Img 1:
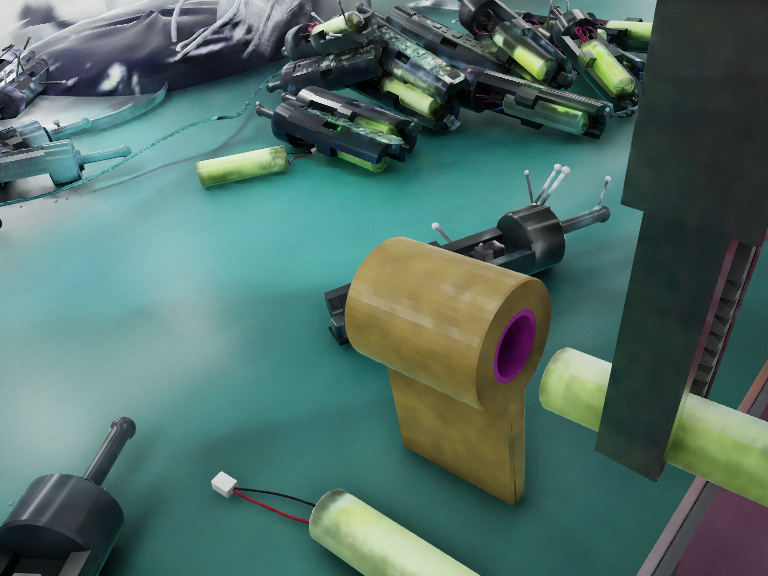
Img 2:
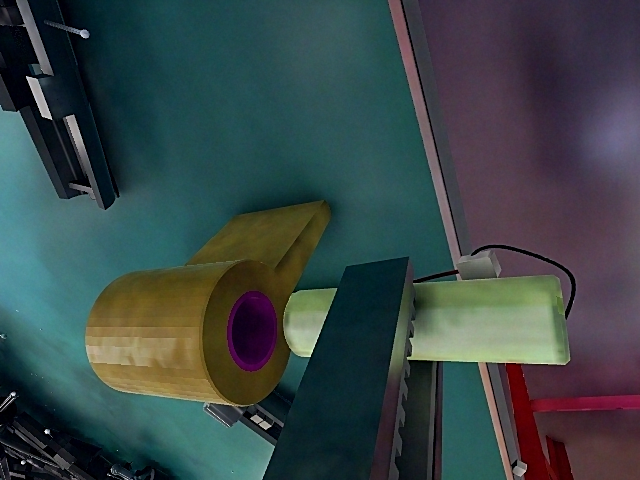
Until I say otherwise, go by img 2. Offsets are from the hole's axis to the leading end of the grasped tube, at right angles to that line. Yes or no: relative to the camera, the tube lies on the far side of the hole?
Yes

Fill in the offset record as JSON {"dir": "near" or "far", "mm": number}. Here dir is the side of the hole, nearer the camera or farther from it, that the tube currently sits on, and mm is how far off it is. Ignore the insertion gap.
{"dir": "far", "mm": 3.0}

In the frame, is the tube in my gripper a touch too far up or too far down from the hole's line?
up
